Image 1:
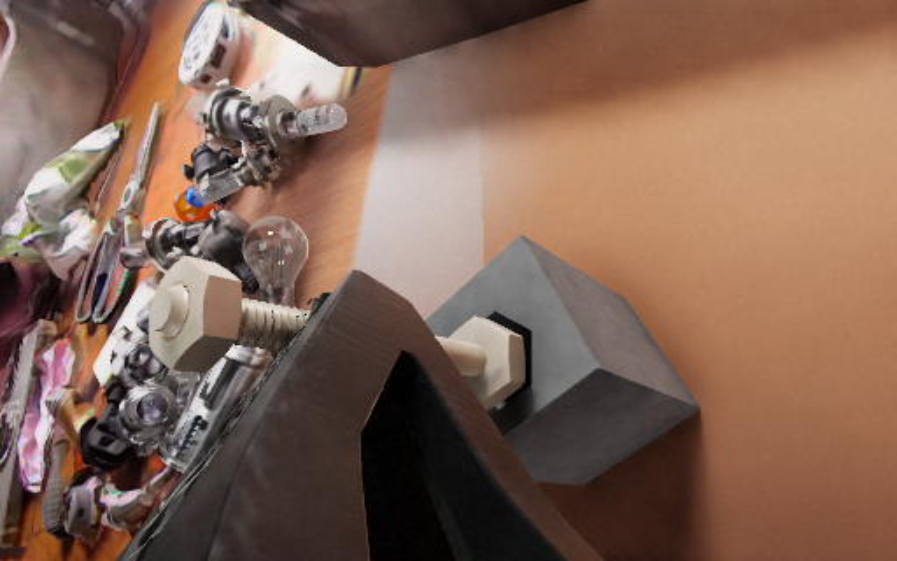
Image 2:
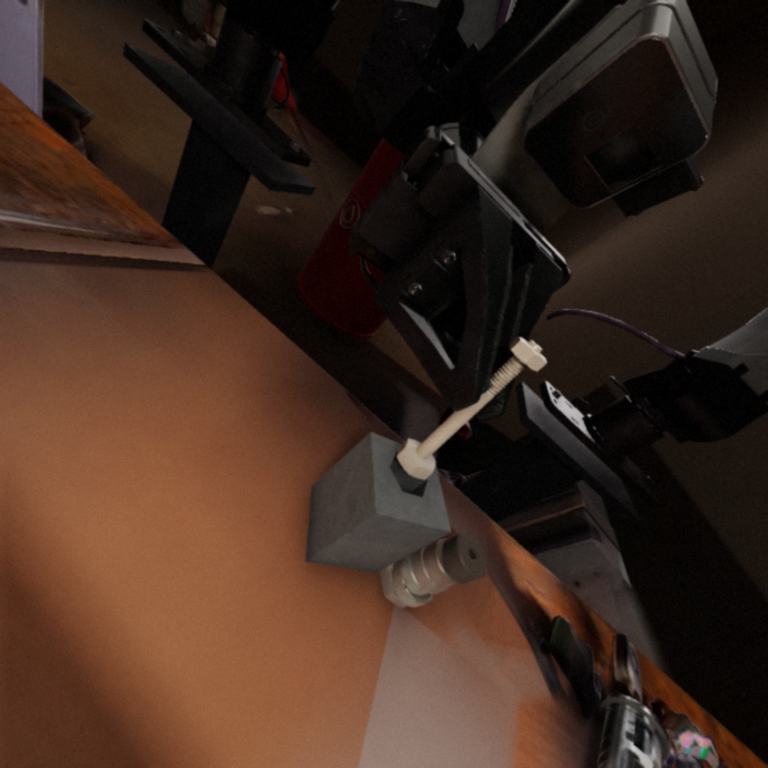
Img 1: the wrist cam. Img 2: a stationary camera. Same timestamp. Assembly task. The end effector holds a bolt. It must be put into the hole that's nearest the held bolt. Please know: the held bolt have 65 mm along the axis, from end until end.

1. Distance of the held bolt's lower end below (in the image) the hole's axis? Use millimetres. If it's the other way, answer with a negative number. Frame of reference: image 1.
+1

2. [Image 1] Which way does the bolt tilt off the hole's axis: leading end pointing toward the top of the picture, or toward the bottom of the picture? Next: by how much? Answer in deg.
4.6° up

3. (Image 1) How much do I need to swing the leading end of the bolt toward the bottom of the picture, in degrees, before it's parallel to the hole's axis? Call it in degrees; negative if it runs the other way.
+4.6

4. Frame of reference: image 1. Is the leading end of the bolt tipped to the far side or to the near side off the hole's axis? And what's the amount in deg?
5.4° to the far side

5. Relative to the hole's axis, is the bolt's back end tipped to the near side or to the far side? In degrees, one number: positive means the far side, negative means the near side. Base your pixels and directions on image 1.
-5.4

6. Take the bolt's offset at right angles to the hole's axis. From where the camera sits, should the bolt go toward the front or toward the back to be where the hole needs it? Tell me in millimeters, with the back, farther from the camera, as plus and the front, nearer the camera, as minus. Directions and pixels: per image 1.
+3 mm
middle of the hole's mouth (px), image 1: (493, 361)
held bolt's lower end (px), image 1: (492, 363)
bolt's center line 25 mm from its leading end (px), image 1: (407, 349)
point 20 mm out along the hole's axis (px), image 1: (426, 339)
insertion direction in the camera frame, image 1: [0.65, 0.29, 0.70]
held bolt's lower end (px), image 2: (411, 463)
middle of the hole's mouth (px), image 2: (409, 473)
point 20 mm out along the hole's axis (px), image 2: (443, 449)
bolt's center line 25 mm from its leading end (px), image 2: (452, 424)
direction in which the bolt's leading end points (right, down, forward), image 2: [-0.59, 0.69, 0.42]
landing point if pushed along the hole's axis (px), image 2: (405, 467)
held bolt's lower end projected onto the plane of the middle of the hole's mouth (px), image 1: (503, 367)
